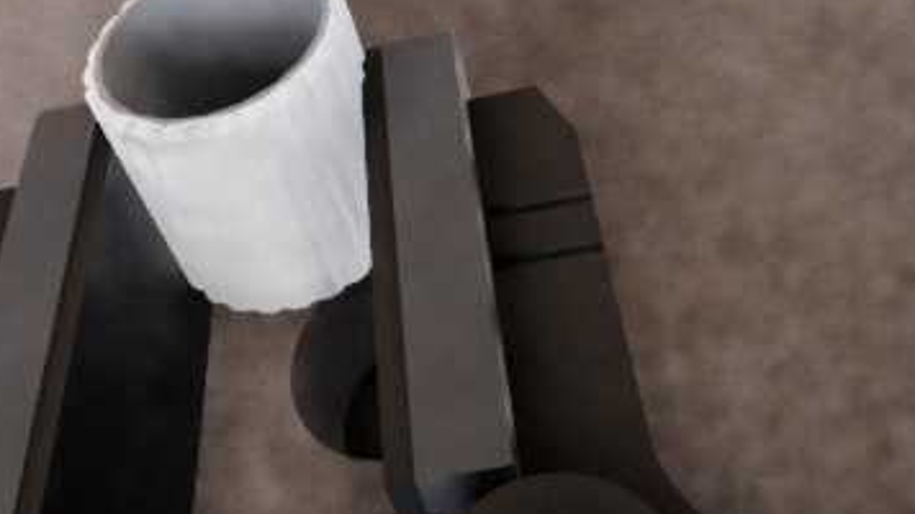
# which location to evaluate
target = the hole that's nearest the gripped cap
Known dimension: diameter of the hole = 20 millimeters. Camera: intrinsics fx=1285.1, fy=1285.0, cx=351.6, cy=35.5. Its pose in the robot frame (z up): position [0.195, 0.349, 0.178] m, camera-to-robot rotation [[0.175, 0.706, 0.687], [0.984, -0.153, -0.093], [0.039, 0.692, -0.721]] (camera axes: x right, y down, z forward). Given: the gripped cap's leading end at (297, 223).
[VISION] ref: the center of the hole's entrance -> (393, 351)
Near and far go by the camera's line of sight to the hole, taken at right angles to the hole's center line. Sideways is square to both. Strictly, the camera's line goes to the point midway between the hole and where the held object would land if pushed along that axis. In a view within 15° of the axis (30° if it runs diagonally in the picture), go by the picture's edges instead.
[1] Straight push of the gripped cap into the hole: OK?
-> Not yet. Swing the gripped cap's tail end 8° left, pivoting on its leading end. Then guide it straight in.
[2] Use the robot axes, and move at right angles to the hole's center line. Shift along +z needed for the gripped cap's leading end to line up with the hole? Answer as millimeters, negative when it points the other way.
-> +0.3
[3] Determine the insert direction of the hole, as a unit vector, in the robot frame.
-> [0.98, 0.22, 0.00]
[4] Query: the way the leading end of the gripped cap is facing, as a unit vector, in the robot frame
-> [0.99, 0.09, 0.05]
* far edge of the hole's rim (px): (341, 281)
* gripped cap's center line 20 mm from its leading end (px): (212, 38)
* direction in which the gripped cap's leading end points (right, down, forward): [0.26, 0.73, 0.64]
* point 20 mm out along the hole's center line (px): (299, 224)
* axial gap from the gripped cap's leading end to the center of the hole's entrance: 19.8 mm
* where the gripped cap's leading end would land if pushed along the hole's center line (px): (390, 349)
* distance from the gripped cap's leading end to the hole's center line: 0.4 mm
